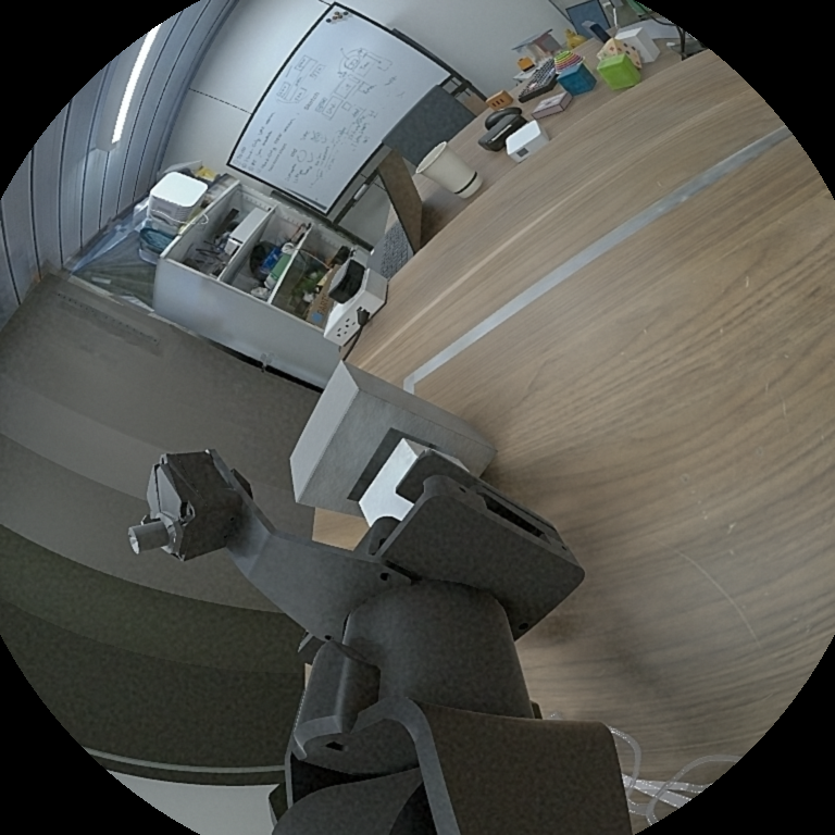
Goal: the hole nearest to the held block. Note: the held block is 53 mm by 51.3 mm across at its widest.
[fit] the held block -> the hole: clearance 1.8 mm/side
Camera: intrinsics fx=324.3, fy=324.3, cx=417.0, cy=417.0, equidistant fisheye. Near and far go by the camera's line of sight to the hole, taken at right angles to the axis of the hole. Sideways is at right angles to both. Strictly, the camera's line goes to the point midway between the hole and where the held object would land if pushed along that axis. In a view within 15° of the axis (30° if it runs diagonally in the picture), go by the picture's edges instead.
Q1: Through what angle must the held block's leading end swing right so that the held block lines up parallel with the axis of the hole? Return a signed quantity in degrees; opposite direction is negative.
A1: 1.5

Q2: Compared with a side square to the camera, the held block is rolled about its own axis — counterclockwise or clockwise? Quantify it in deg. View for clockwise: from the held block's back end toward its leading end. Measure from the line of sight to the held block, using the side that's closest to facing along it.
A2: 29.6 degrees counterclockwise

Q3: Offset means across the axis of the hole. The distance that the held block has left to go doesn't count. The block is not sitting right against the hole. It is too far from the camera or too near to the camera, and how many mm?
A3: Too far from the camera, by 4.7 mm.

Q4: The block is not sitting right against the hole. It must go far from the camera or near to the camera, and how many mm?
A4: Near to the camera, by 4.7 mm.

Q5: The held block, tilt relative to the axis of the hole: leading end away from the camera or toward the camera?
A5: Toward

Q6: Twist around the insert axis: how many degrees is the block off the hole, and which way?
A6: 1.7°, clockwise

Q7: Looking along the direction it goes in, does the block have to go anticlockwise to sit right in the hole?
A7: Yes
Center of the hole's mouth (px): (402,475)
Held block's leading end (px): (409,480)
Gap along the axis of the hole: 2.0 mm
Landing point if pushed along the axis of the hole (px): (408,478)
